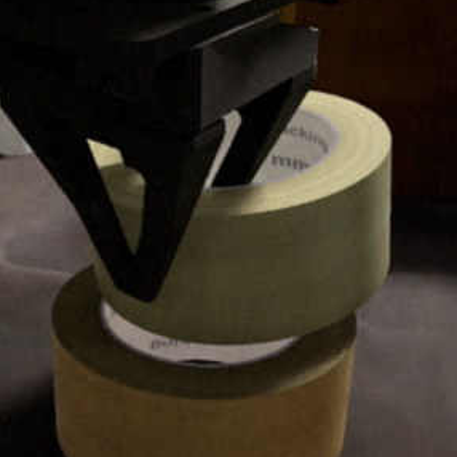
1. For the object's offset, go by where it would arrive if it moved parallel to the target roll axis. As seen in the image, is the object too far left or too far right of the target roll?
Too far right
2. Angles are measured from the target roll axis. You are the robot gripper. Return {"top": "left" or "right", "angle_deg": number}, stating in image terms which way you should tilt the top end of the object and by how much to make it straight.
{"top": "right", "angle_deg": 7}
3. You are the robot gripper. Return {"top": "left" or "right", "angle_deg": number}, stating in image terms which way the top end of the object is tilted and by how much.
{"top": "left", "angle_deg": 7}
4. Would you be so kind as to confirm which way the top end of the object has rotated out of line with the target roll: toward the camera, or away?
Toward
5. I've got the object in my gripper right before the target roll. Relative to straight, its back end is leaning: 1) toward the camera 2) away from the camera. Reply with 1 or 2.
1
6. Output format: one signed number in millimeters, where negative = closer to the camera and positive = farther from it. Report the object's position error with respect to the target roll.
19.1
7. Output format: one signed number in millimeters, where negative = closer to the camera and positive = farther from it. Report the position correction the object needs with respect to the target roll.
-19.1
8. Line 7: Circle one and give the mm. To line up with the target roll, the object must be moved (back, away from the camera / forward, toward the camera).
Forward, toward the camera, 19.1 mm
